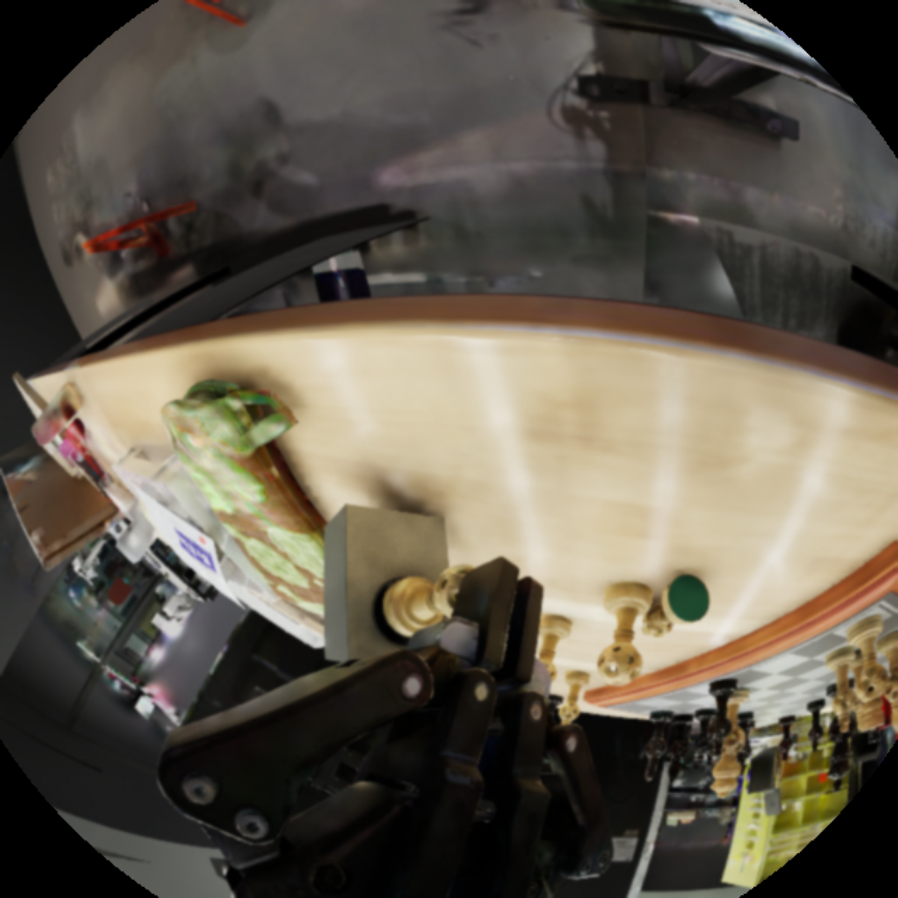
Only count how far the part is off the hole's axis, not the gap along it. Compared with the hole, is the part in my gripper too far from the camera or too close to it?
It's too far from the camera.
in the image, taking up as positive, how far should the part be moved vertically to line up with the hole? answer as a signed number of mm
-1.8 mm
